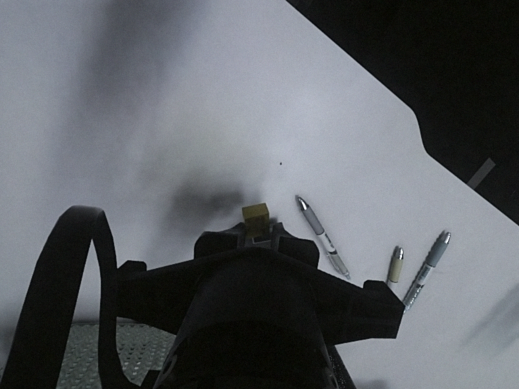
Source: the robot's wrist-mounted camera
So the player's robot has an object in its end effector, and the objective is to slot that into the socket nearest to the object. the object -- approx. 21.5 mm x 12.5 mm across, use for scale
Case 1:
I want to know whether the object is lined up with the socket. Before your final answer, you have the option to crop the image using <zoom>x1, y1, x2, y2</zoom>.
<zoom>200, 170, 300, 270</zoom>
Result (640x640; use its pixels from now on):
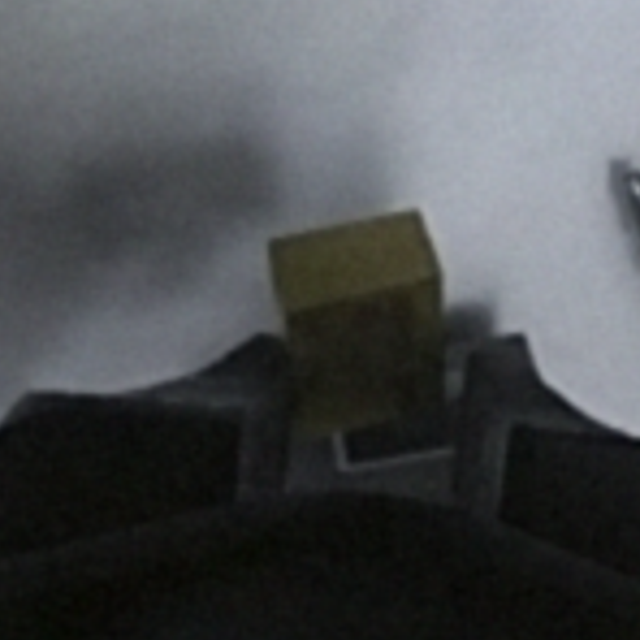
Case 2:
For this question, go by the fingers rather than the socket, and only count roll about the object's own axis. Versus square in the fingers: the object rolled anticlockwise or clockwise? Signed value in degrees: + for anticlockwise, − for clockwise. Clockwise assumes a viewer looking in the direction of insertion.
18
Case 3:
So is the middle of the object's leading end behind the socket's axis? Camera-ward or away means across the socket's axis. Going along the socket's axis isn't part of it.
no
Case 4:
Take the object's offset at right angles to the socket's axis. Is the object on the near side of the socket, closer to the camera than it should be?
Yes
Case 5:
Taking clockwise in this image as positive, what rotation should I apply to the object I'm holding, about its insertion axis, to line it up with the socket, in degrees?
+4°
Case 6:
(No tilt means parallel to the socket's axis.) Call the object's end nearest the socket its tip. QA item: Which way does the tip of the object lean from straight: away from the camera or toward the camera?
The tip leans 9° away from the camera.
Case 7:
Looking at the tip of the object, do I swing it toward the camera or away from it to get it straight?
Toward
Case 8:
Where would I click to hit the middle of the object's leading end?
[364, 391]
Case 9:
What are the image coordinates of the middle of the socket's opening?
[413, 417]
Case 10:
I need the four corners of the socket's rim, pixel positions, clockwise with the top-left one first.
[333, 395], [474, 371], [496, 440], [348, 465]
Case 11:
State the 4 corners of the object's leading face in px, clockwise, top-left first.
[285, 374], [422, 341], [446, 409], [303, 445]
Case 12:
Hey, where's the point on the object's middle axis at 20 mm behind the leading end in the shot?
[358, 312]
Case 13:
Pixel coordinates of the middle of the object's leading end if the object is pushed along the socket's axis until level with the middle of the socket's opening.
[369, 469]
